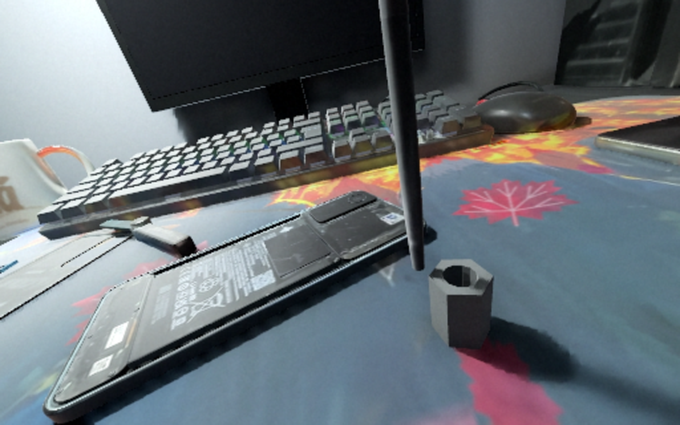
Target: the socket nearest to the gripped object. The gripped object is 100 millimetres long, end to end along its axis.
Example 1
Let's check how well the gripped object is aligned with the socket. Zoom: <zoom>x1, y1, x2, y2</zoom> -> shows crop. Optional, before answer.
<zoom>330, 170, 490, 330</zoom>
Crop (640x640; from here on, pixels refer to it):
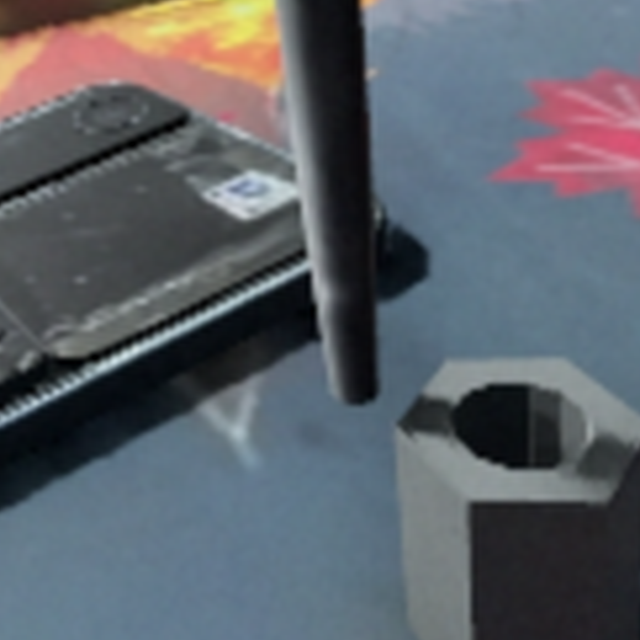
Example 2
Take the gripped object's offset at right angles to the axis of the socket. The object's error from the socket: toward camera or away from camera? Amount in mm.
Away from camera, 2.7 mm.
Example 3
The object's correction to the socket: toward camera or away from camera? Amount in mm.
Toward camera, 2.7 mm.
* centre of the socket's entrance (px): (519, 424)
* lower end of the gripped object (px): (355, 390)
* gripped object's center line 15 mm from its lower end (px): (339, 224)
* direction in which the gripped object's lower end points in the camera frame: [0.21, 0.87, 0.44]
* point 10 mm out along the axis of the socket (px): (519, 309)
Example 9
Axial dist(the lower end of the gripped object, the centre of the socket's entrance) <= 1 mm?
yes
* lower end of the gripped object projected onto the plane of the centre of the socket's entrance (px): (355, 395)
